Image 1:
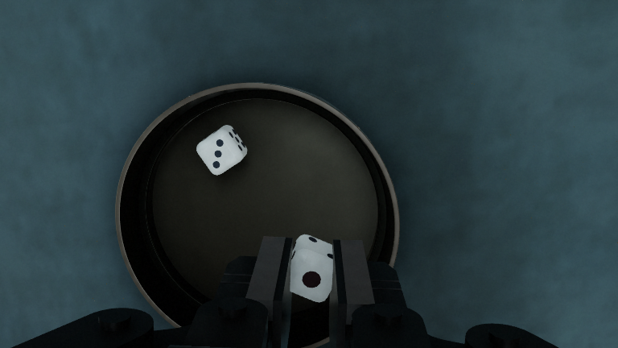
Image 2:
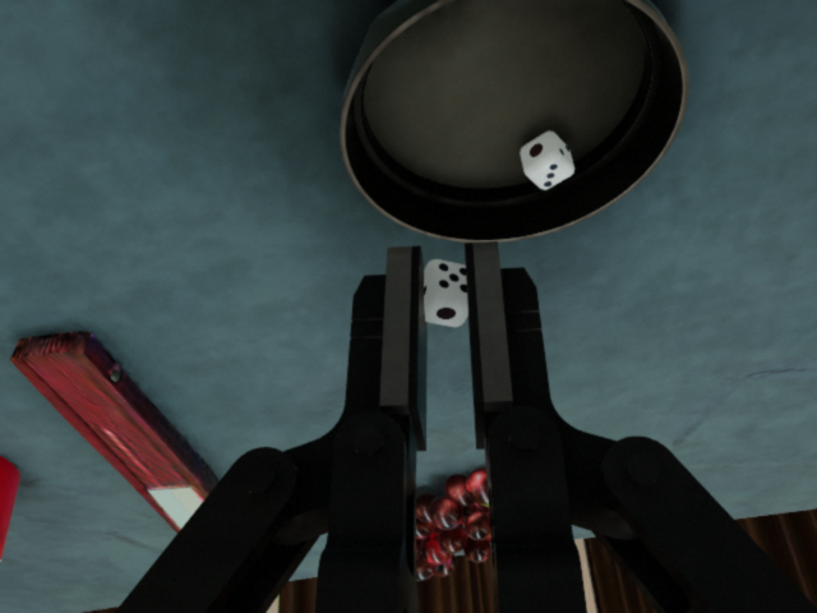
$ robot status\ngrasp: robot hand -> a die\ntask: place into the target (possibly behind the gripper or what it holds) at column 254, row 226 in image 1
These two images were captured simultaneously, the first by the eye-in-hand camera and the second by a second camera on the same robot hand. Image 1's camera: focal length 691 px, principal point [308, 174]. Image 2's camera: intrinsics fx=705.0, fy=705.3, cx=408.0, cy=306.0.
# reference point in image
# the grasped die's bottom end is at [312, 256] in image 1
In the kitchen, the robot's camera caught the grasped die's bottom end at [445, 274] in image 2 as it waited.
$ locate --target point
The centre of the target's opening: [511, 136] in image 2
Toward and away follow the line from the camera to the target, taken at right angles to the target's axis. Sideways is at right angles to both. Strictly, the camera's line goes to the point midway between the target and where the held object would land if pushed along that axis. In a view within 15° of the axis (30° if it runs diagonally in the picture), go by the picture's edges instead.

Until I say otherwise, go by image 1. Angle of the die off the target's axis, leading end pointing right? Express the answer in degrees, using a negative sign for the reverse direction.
-5.7

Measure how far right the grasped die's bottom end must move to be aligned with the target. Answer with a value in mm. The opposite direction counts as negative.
-17

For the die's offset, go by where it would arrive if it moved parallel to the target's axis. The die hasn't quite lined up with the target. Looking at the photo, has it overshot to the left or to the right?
It has overshot to the right.

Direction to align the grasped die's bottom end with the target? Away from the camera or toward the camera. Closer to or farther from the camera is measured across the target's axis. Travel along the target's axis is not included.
Away

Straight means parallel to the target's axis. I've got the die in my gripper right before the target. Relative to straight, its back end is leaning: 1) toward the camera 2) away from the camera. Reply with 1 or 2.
2

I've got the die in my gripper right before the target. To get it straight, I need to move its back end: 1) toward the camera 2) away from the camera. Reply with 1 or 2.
1
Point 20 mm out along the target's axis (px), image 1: [241, 251]
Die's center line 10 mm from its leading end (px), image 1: [311, 277]
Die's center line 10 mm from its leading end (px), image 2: [446, 309]
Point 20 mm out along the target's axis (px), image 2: [524, 199]
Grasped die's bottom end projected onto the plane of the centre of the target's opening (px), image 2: [432, 162]
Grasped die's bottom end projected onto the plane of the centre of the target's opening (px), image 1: [323, 212]

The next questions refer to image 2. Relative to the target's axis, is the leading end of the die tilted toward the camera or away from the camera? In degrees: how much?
5.7° away
